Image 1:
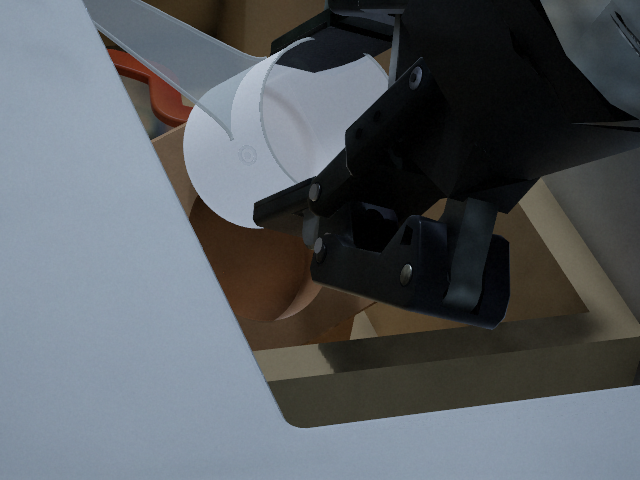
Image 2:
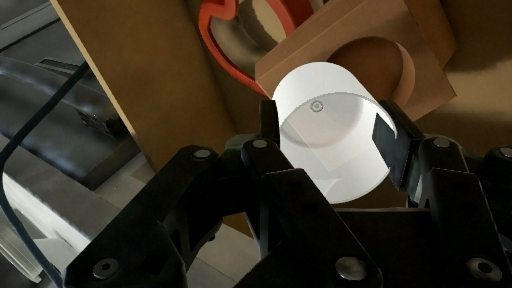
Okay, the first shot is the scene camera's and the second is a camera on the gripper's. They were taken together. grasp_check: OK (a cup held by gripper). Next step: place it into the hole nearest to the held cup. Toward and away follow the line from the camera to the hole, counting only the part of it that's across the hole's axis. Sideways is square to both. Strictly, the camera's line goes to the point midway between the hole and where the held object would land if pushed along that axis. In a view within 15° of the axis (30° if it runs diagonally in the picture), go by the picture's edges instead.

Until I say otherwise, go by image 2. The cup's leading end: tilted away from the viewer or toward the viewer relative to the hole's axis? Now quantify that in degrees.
3° away
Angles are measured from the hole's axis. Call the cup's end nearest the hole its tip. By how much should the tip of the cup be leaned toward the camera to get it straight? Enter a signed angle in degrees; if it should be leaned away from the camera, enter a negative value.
3°
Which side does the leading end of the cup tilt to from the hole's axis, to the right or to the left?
left
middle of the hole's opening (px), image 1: (260, 241)
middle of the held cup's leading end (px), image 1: (246, 155)
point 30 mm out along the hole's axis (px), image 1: (307, 221)
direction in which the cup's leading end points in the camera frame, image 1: [-0.52, 0.18, 0.83]
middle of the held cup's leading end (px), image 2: (316, 105)
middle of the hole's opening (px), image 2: (365, 85)
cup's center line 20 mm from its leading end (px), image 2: (323, 122)
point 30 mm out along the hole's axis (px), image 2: (383, 111)
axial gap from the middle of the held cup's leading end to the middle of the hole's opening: 3.9 mm
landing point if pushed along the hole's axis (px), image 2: (315, 102)
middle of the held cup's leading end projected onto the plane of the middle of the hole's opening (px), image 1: (240, 158)
